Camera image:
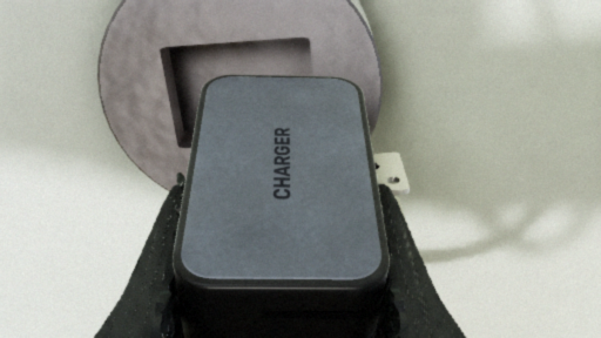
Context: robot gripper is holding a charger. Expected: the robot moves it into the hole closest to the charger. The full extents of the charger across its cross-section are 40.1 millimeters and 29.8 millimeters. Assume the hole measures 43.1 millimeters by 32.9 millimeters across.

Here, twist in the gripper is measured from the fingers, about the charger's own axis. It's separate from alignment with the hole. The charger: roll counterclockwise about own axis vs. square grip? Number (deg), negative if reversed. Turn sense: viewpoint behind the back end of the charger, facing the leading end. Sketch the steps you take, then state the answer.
Across its leading end, its midline runs from [218, 118] to [344, 120]
Square in the fingers, that would run from [218, 119] to [344, 120]
So it's rolled about 1° clockwise
Final answer: -1
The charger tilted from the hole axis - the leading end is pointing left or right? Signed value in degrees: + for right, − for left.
-2
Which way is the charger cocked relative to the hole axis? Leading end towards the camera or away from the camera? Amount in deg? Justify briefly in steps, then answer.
Leading end at [281, 119]
50 mm back along its center line: [280, 267]
If it were straight, that would be at [277, 228]
The difference has a component of 41.6 px away from the camera
At about 3.94 px/mm, that's 41.6 / 3.94 = 10.6 mm
Its back end leans asin(10.6 / 50) = 12° that way, so its leading end points towards the camera
Final answer: Towards, 12°
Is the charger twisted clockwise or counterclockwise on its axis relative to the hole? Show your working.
Across its leading end, its midline runs from [218, 118] to [344, 120]
Matched to the hole, that would run from [219, 123] to [344, 115]
So it's rolled about 6° clockwise
Final answer: Clockwise
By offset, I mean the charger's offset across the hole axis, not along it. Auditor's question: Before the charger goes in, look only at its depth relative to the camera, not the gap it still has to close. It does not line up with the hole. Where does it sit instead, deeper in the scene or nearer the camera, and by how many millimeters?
Nearer the camera, 3.4 mm
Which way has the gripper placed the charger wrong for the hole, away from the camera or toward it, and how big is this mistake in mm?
Toward the camera, 3.4 mm.
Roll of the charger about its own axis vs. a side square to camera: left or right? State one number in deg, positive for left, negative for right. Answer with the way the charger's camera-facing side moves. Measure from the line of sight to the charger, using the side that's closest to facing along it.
-1
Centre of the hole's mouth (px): [240, 95]
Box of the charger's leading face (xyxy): [215, 72, 349, 161]
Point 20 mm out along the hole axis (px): [235, 124]
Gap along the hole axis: 20.8 mm
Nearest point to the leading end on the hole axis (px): [235, 126]
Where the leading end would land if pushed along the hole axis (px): [282, 89]
